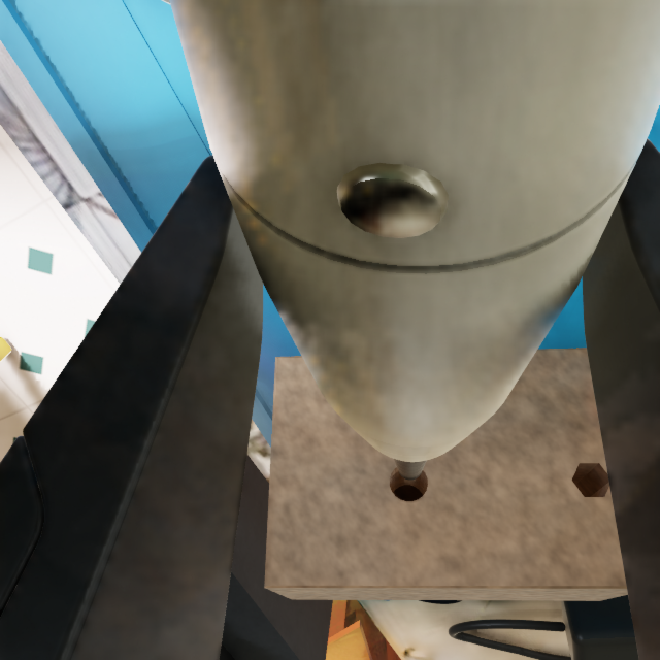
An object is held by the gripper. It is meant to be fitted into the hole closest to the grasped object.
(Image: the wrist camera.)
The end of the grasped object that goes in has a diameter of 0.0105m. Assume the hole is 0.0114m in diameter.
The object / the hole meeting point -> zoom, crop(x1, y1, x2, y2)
crop(320, 400, 450, 530)
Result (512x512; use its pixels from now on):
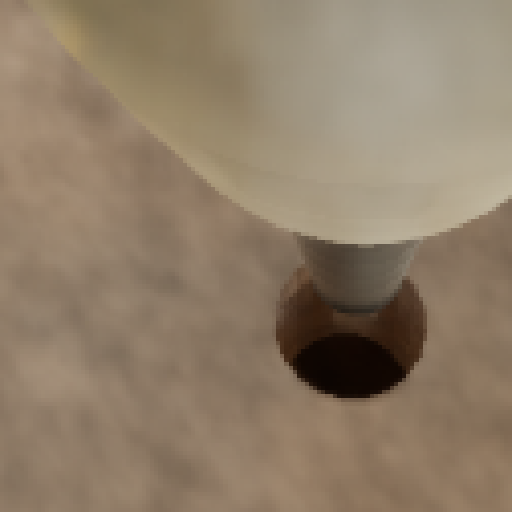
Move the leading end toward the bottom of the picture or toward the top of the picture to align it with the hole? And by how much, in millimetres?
2.2 mm up
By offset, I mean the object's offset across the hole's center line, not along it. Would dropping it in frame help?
No
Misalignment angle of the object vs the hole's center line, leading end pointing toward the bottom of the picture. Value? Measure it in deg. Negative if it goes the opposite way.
0
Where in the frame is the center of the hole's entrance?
[350, 323]
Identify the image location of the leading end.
[356, 267]
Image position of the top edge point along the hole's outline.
[346, 248]
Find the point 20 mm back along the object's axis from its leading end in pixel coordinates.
[358, 188]
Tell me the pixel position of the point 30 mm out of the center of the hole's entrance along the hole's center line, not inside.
[355, 221]
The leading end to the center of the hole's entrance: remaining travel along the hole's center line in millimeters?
Can't tell exactly from nearly end-on: roughly 22 to 44 mm. A side view would help.
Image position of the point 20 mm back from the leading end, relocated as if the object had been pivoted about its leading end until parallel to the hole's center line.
[360, 185]
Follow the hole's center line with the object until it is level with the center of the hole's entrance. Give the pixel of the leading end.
[351, 352]
